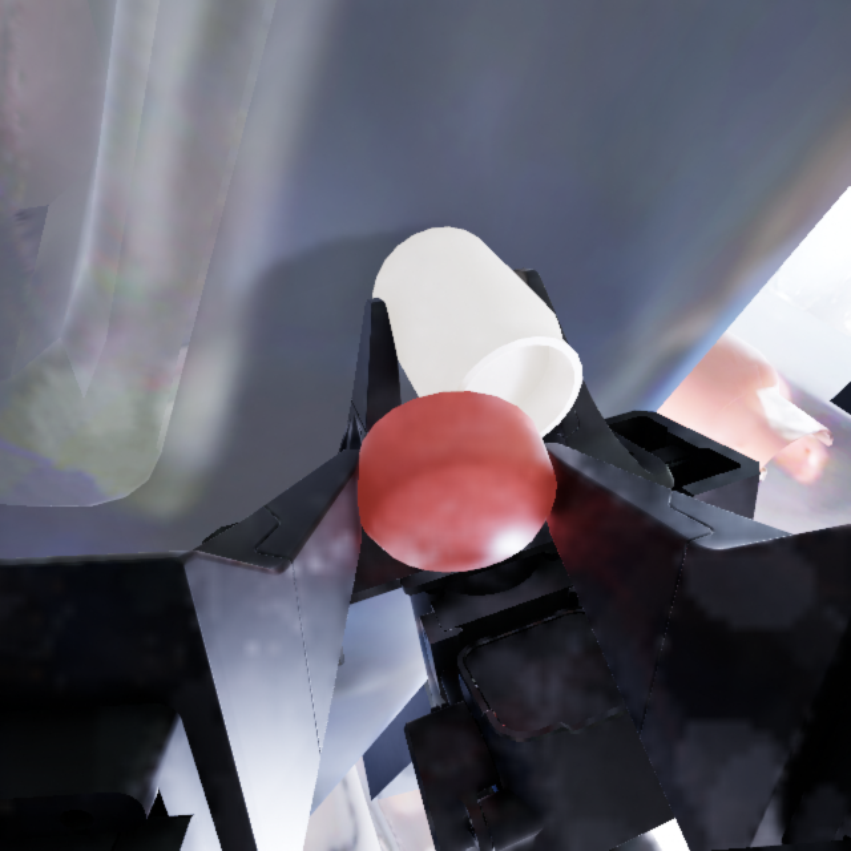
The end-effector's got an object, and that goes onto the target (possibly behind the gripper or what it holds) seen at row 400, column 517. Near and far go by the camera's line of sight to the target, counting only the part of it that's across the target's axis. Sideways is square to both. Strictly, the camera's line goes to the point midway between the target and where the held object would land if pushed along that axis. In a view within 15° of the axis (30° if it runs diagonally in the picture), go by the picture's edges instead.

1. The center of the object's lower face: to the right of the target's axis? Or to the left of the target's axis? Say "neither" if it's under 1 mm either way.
left
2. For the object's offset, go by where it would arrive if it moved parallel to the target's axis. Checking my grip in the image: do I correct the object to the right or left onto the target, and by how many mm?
Right, 20.7 mm
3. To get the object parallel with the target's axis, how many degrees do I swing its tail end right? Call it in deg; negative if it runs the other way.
13
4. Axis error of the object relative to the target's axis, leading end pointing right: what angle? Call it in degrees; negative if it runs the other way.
13
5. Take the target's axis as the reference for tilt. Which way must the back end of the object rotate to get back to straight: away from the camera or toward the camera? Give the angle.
Away from the camera, 7°
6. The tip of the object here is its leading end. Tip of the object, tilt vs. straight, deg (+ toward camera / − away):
-7°
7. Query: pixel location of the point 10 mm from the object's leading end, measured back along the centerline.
(455, 498)
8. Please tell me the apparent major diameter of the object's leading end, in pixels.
186
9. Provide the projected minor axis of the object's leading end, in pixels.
129
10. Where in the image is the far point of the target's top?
(537, 440)
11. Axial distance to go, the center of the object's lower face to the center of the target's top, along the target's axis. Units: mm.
6.9 mm
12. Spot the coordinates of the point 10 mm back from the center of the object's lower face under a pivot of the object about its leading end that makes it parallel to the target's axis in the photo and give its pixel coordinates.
(467, 496)
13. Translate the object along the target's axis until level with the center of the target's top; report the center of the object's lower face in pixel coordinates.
(440, 444)
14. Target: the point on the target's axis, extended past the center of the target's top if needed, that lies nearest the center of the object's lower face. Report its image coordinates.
(531, 419)
